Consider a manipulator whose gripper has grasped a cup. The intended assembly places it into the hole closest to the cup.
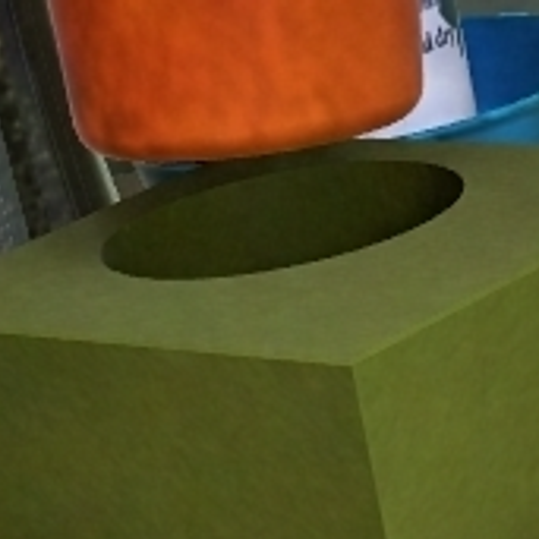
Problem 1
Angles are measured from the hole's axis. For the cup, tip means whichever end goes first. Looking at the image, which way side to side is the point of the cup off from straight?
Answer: Left

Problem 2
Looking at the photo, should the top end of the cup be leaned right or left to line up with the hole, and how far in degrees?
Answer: Left, 4°

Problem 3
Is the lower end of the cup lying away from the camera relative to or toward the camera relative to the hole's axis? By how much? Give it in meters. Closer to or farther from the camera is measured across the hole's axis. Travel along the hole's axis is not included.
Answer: Unclear from this view: somewhere between 0.0040 m toward and 0.0060 m away. A closer look or another angle would help.

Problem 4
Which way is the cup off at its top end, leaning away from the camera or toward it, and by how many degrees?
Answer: Away from the camera, 5°

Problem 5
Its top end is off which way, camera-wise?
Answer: Away from the camera.

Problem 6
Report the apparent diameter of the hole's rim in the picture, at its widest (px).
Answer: 371 px

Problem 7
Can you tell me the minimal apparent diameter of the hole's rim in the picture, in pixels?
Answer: 95 px

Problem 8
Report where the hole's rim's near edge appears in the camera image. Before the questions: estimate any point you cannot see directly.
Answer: (291, 266)

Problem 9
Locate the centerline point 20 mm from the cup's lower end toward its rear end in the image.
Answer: (239, 27)

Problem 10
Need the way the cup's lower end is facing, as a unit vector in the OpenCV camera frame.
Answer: [0.12, 0.96, 0.24]

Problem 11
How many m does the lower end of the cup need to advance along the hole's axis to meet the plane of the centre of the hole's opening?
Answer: 0.0180 m

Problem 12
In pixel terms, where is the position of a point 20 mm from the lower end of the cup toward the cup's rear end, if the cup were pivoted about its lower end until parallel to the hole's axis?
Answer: (231, 30)

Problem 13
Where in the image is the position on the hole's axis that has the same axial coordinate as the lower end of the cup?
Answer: (263, 127)

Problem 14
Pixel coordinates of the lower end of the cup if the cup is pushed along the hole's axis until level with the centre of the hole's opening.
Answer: (271, 223)

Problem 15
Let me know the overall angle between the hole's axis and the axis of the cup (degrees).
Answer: 6°
